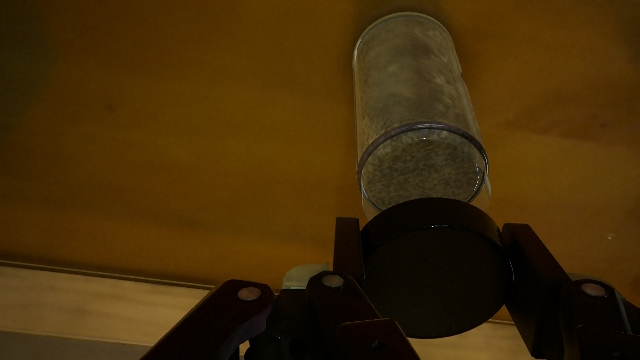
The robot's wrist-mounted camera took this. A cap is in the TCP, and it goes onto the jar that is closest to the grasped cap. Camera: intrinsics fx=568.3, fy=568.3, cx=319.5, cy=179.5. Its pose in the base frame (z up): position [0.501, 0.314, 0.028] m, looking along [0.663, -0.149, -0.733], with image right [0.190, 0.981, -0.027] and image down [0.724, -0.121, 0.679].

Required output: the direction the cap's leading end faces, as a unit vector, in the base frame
[0.13, -0.03, -0.99]
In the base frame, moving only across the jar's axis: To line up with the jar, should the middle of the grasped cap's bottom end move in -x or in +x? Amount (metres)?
-x, 0.0036 m
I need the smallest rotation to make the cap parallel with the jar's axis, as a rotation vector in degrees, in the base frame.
[2, 7, 0]
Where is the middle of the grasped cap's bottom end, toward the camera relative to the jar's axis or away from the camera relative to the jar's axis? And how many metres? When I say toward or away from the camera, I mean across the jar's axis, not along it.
away, 0.0036 m
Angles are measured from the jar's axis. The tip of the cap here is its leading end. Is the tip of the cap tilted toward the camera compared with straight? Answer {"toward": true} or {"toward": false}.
{"toward": false}
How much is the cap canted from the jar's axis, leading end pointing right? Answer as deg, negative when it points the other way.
-2
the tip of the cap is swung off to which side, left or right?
left
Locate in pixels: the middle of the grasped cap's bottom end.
(426,257)
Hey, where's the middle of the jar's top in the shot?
(425,200)
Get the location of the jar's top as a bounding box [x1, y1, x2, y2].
[362, 151, 491, 242]
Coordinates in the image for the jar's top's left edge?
(362,209)
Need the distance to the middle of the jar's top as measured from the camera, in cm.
18.2 cm
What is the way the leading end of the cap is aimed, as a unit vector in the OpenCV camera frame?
[0.02, -0.58, 0.82]
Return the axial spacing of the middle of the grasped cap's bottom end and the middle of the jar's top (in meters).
0.0196 m
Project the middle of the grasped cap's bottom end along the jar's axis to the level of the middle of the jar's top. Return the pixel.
(419,209)
